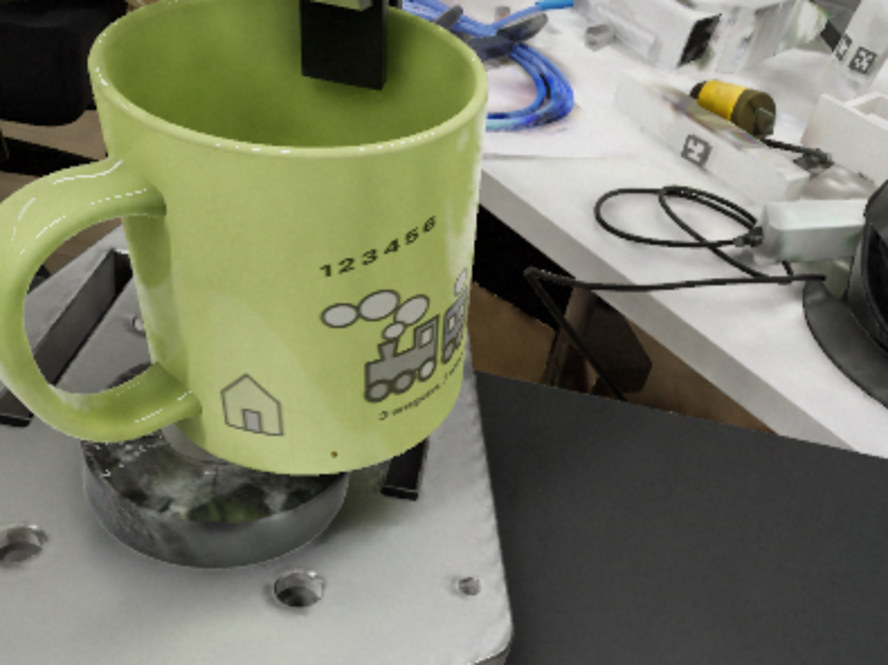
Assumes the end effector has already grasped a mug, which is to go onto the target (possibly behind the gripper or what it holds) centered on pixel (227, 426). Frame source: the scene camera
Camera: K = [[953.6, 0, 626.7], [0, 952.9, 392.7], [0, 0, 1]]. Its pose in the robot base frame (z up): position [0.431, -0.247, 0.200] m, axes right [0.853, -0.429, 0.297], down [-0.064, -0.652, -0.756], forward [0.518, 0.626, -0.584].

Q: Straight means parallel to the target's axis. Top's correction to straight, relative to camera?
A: 2° away from the camera.

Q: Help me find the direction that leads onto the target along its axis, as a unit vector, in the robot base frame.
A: [0.00, 0.00, -1.00]

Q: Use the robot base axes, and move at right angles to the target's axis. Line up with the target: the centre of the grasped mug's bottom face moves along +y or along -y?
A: -y

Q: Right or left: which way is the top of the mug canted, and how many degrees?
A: Left, 8 degrees

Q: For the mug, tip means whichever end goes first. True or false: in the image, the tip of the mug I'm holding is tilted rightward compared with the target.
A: True

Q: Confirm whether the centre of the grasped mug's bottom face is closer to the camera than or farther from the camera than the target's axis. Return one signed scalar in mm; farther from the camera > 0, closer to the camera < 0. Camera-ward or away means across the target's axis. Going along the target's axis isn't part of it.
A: +14.7

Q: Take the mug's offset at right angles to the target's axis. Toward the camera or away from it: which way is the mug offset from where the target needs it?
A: Away

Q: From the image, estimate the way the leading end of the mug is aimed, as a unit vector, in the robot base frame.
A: [0.14, 0.00, -0.99]

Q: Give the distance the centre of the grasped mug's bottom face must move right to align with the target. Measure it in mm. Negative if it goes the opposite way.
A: -22.4

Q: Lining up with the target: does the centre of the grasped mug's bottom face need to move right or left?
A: Left

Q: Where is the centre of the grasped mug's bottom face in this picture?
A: (316, 373)

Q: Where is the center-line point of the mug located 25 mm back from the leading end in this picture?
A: (313, 305)

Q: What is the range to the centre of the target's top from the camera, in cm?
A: 29.0 cm

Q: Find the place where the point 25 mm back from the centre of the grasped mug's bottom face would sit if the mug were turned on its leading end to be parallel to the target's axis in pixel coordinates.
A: (326, 304)

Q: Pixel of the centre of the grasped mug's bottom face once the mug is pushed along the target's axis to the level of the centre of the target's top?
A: (313, 400)
